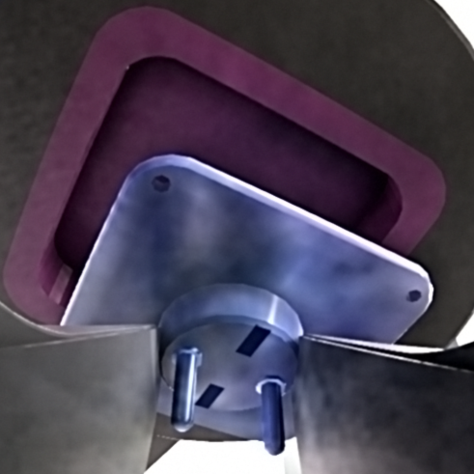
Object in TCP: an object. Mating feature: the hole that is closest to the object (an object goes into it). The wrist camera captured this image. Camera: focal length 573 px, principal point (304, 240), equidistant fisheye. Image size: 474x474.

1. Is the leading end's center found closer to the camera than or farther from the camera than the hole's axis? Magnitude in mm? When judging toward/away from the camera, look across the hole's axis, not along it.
farther, 10 mm
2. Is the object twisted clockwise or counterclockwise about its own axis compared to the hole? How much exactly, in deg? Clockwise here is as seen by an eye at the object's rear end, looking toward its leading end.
0°
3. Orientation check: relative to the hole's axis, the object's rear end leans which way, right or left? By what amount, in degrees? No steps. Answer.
right, 1°
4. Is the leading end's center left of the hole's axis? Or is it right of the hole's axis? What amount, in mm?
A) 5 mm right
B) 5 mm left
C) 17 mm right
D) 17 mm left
A
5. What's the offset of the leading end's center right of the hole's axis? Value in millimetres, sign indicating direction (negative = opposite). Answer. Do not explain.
5
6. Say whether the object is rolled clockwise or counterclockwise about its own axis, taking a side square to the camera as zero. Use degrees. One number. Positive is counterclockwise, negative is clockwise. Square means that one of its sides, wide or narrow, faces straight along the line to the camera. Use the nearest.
-26
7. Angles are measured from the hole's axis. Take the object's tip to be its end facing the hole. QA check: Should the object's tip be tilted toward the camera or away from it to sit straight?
The tip should be tilted 5° away from the camera.
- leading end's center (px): (230, 326)
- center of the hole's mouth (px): (209, 244)
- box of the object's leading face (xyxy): [44, 135, 446, 441]
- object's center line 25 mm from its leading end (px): (229, 425)
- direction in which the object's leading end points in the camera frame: [-0.08, -0.60, 0.79]
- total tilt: 5°
